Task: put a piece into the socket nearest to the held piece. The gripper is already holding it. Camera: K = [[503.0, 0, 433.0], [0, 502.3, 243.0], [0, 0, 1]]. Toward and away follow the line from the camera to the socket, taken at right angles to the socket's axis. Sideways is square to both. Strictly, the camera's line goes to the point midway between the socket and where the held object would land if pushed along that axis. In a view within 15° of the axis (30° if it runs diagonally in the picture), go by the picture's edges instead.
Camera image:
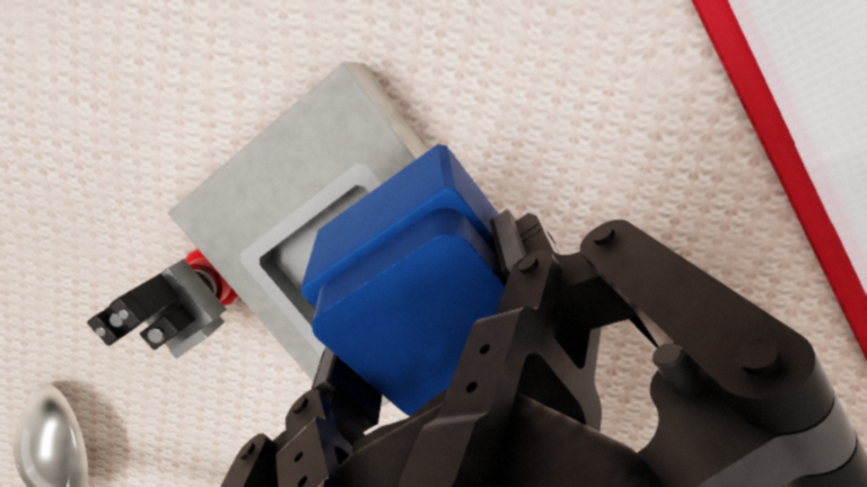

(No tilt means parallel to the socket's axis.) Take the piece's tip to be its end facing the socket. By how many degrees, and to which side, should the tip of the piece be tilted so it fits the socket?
15.1° to the right
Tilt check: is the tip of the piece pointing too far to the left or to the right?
left
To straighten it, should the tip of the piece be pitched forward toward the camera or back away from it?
The tip should be pitched back away from the camera.
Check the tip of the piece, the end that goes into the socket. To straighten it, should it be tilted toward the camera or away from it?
Away from it
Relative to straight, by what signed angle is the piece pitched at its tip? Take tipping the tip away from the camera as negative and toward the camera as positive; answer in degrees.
+6.0°
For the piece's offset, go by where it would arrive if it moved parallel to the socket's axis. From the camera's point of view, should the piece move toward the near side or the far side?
Toward the far side.
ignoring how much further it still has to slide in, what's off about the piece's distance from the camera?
it's too close
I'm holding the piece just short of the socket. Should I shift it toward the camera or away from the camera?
I should shift it away from the camera.
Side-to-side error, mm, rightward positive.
18.4 mm
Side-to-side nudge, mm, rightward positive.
-18.4 mm
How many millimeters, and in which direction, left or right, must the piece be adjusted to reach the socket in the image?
18.4 mm, left
